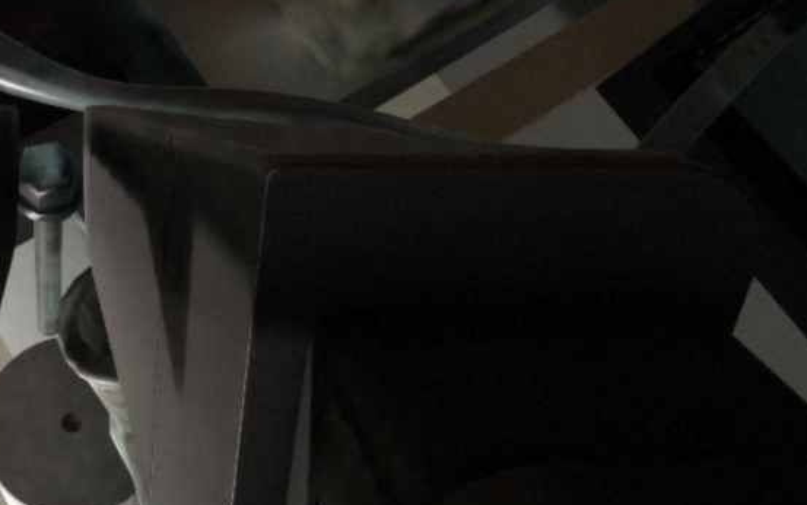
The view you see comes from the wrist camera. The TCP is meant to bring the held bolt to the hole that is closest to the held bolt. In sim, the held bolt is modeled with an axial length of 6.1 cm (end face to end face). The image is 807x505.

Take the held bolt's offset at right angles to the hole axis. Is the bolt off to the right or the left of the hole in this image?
The left
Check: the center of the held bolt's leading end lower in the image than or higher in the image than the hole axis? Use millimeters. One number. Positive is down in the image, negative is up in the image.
0.3
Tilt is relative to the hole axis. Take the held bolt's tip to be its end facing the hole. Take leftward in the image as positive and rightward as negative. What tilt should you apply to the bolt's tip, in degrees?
-3°
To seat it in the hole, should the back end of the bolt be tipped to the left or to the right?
left
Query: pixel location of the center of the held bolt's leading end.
(49, 326)
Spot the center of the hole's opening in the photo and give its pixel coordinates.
(71, 422)
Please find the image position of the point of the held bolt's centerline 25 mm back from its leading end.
(48, 273)
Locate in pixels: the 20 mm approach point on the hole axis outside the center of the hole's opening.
(68, 400)
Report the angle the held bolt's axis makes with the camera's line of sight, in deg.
20 degrees
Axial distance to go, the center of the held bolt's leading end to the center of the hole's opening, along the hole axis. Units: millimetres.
Unclear from nearly end-on: roughly 61 to 86 mm. A look from the side would settle it.
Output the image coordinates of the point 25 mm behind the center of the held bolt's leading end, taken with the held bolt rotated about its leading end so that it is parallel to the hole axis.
(40, 273)
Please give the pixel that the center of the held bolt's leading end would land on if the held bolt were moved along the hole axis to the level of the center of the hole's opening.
(64, 423)
